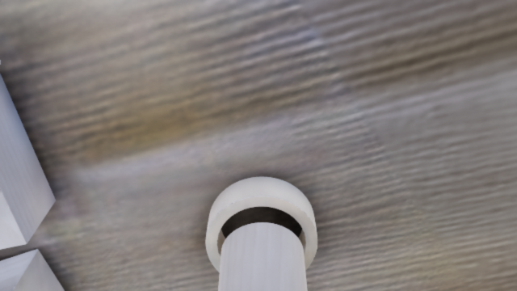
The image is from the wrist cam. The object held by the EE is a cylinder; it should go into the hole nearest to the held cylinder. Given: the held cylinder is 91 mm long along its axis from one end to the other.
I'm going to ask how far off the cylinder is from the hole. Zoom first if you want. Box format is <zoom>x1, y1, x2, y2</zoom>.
<zoom>160, 121, 330, 291</zoom>
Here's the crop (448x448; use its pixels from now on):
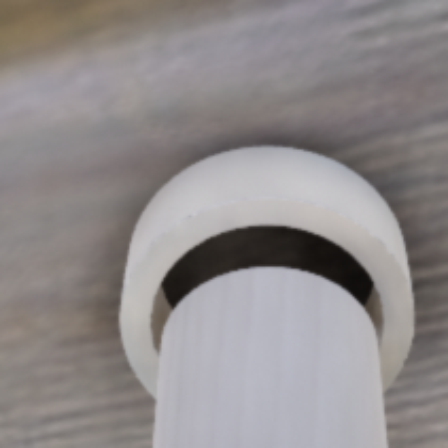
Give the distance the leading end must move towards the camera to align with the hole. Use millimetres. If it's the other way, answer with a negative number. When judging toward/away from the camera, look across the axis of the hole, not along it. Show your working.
Leading end at [269, 350], hole at [266, 325]
Gap along the axis ≈ 2.9 mm
Pushed straight in, it lands at [269, 337]
Its miss has a component of 12.8 px away from the camera
Scale that way ≈ 5.87 px/mm
Offset = 12.8 / 5.87 = 2.2 mm
=> 2.2
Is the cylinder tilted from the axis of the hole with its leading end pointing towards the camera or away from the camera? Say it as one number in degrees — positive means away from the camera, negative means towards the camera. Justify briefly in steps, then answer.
Leading end at [269, 350]
10 mm back along its center line: [269, 402]
If it were straight, that would be at [269, 395]
The difference has a component of 7.7 px away from the camera
At about 6.05 px/mm, that's 7.7 / 6.05 = 1.3 mm
Its back end leans asin(1.3 / 10) = 7° that way, so its leading end points towards the camera
=> -7
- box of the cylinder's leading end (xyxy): [161, 266, 376, 426]
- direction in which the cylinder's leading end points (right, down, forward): [0.00, -0.54, 0.84]
